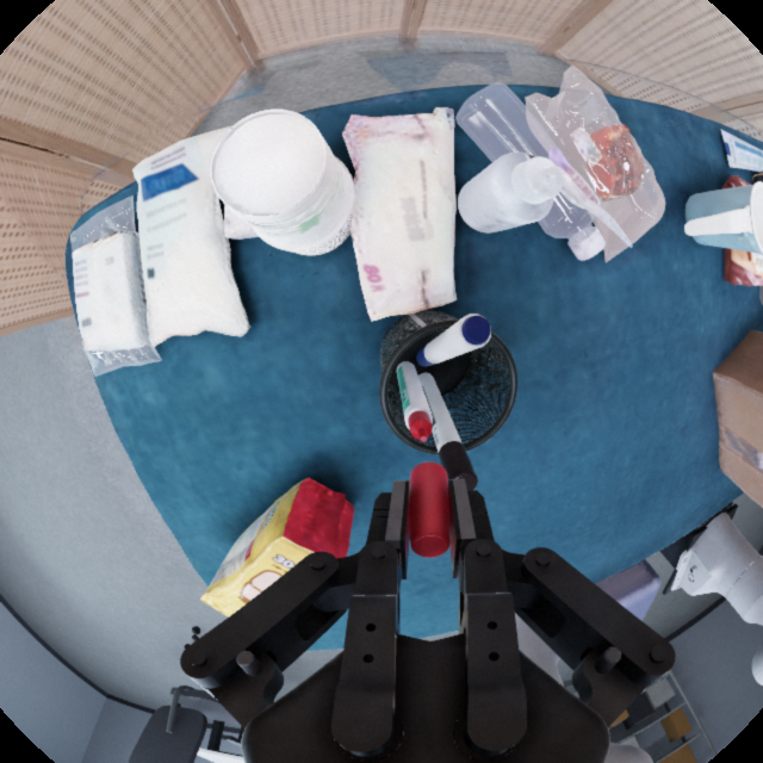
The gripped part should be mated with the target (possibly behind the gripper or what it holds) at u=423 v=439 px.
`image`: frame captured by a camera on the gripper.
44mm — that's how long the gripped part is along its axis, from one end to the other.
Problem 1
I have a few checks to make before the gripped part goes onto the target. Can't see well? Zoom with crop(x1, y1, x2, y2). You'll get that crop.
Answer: crop(360, 410, 480, 530)
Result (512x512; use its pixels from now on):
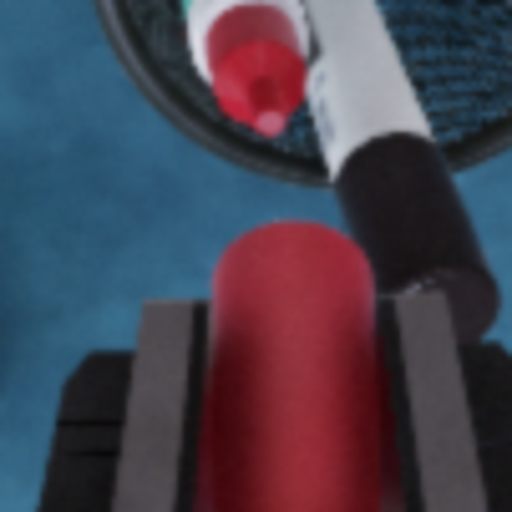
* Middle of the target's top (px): (271, 123)
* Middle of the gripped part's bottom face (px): (292, 285)
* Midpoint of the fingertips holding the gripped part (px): (296, 412)
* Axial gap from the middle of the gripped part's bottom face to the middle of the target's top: 27.7 mm
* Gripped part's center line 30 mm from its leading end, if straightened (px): (344, 465)
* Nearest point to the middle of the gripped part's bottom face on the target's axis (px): (311, 243)
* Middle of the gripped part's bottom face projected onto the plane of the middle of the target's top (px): (255, 162)

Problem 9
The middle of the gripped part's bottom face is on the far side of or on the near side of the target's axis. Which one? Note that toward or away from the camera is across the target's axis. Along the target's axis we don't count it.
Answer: Far side

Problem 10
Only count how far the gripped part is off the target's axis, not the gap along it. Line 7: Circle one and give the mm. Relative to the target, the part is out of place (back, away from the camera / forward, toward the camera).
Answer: Back, away from the camera, 4.7 mm

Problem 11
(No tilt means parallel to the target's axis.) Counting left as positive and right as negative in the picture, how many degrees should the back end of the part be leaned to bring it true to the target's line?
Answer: -8°

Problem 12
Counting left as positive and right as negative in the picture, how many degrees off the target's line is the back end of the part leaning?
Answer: 8°
